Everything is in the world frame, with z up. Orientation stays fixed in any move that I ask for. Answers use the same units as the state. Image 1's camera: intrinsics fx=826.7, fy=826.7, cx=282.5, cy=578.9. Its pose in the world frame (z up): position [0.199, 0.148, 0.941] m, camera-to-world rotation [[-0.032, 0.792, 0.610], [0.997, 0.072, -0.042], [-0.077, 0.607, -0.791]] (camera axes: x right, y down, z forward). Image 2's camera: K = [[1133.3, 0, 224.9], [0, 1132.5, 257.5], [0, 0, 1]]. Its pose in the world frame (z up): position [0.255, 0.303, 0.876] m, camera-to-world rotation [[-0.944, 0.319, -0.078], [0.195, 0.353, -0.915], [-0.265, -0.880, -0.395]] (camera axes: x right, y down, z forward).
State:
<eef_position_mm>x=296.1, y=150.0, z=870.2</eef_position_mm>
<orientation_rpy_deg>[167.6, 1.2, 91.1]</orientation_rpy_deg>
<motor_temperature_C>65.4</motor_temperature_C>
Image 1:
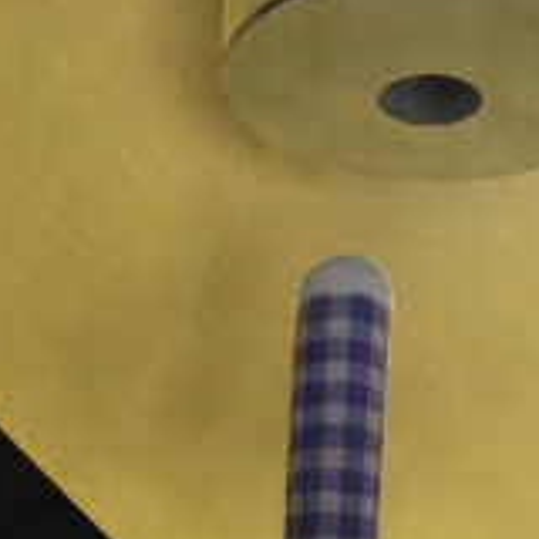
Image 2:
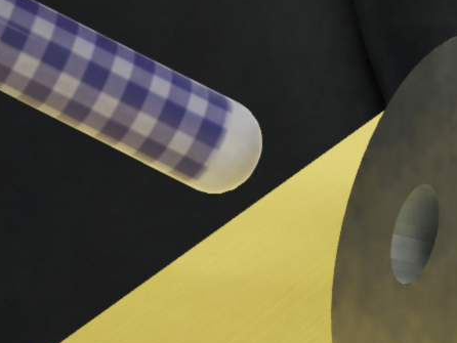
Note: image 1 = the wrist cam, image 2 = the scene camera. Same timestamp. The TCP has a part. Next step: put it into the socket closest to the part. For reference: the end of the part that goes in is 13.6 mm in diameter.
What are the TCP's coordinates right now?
x=296.1, y=150.0, z=870.2

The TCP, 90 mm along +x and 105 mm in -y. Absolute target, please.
x=386.1, y=45.0, z=870.2
